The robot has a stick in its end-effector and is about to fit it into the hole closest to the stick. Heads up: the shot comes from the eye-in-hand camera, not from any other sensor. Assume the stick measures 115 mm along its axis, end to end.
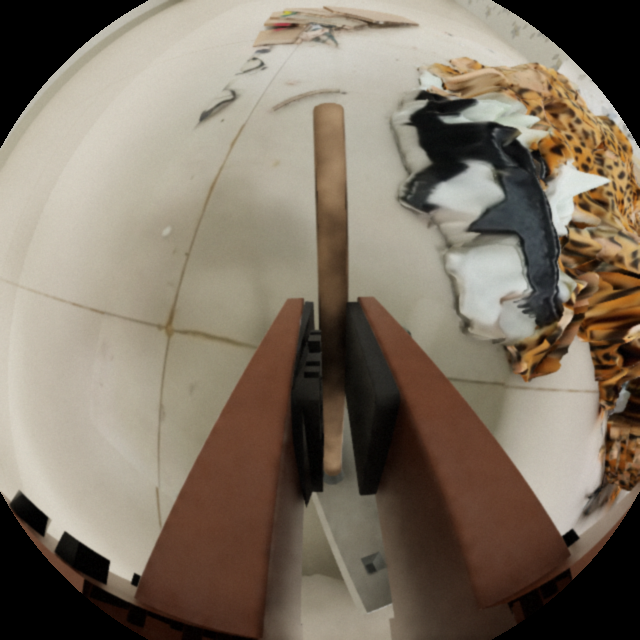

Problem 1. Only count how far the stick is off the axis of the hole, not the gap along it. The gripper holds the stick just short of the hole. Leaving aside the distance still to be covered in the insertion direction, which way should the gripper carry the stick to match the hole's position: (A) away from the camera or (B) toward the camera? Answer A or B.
B
